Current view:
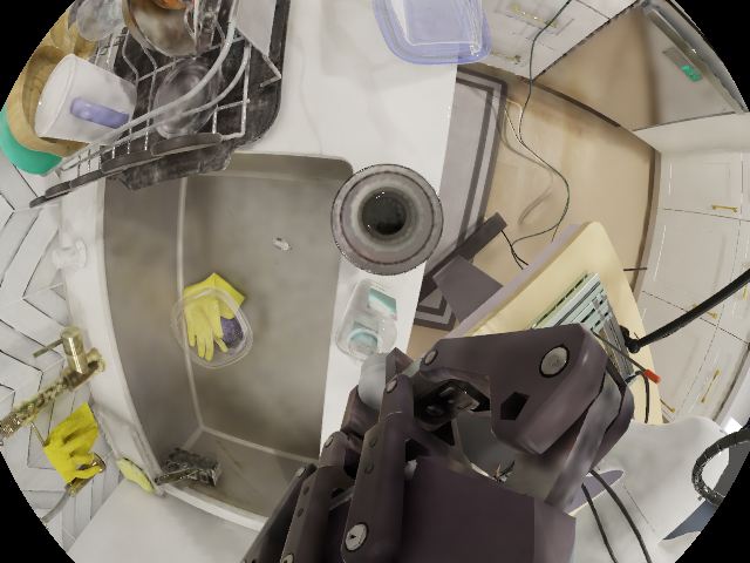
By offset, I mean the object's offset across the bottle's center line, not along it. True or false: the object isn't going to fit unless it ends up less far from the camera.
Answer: False
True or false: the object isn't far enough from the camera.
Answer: True
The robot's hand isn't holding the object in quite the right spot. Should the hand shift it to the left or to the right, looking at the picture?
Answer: It should shift it to the left.
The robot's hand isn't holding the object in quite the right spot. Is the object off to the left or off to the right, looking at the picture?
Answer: It's off to the right.
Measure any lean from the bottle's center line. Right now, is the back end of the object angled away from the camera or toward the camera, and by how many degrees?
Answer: Toward the camera, 4 degrees
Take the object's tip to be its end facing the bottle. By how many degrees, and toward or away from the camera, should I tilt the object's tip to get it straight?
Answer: 4 degrees, toward the camera.
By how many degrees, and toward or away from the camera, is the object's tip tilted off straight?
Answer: 4 degrees, away from the camera.
